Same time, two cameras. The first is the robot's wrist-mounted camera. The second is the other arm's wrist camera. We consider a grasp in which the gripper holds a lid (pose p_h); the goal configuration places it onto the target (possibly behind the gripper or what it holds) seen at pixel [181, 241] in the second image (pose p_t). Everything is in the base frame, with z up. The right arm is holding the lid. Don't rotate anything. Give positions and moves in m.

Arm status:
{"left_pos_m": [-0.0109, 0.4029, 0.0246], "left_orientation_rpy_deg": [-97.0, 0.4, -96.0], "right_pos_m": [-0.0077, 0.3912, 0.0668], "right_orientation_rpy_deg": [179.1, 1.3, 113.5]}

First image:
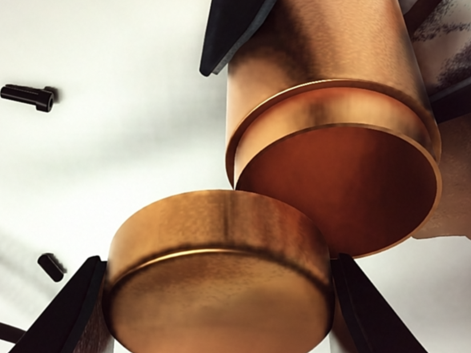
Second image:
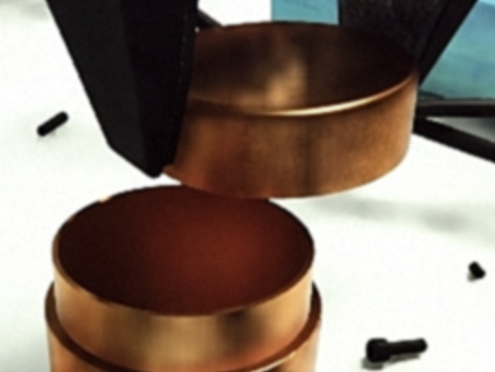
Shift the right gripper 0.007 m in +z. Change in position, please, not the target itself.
[0.0000, 0.0000, 0.0070]
